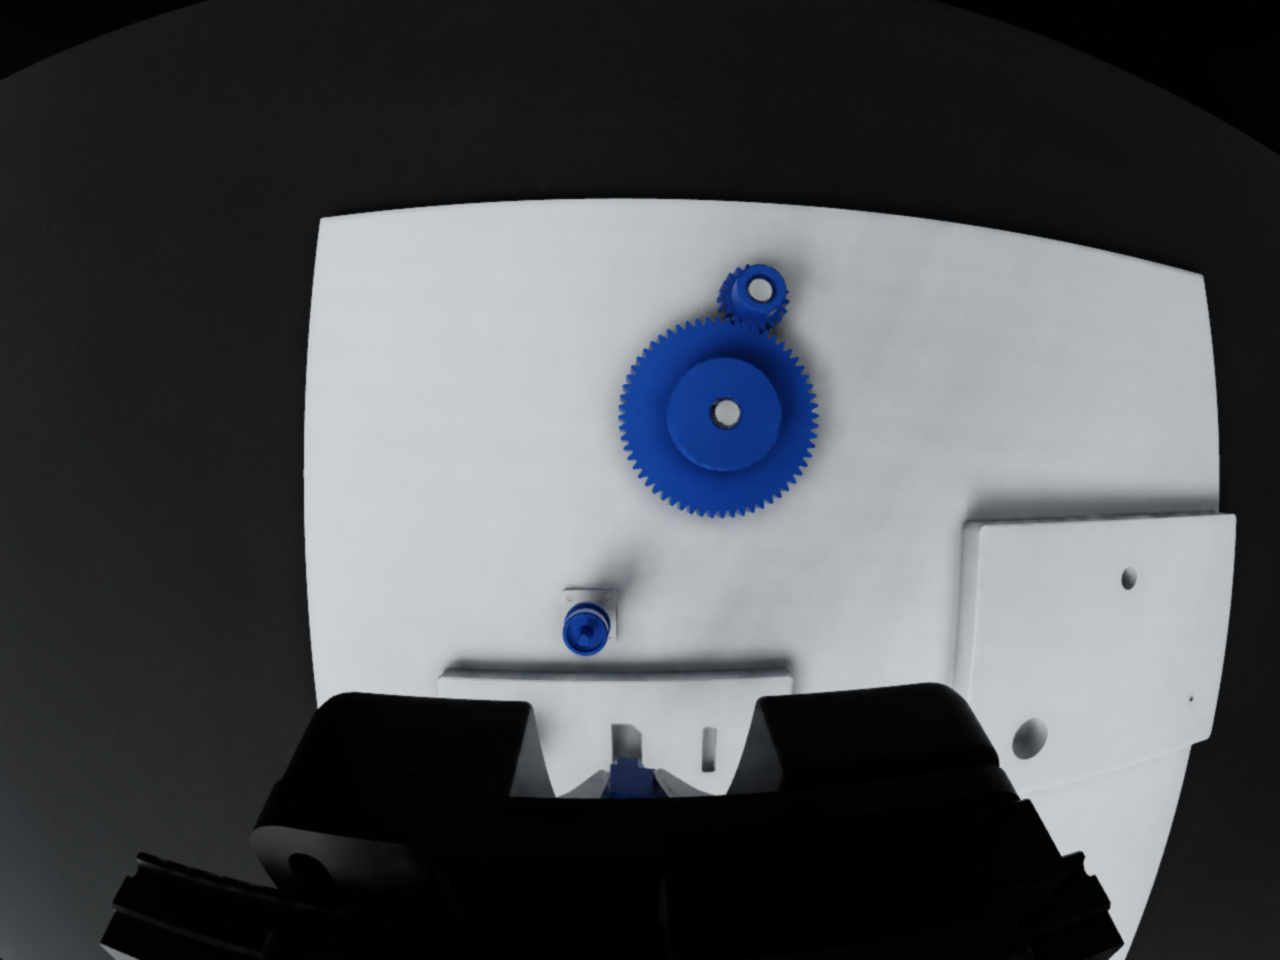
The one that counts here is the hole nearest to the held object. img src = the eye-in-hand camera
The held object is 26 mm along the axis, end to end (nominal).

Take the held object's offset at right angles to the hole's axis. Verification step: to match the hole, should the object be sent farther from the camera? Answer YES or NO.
YES
